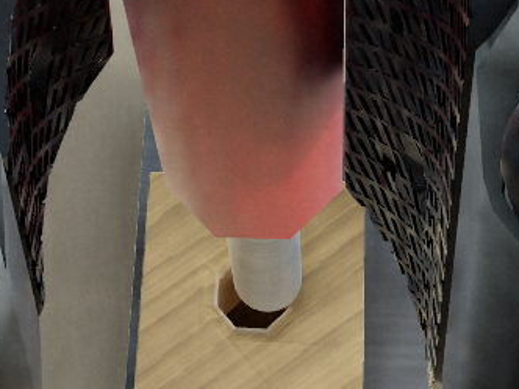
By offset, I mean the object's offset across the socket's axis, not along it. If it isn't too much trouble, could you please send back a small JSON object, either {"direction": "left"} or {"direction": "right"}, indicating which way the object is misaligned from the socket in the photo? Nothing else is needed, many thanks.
{"direction": "right"}
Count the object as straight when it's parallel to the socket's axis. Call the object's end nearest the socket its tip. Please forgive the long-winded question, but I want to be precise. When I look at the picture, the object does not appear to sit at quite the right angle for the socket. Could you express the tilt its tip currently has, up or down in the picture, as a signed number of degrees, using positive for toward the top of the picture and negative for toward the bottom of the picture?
-7°
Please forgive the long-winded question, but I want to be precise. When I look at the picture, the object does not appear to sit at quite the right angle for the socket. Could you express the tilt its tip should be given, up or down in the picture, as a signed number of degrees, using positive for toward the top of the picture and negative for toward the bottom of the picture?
+7°
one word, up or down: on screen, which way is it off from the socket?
down
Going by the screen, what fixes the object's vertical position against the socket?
Bring it higher
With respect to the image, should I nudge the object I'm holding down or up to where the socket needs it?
up
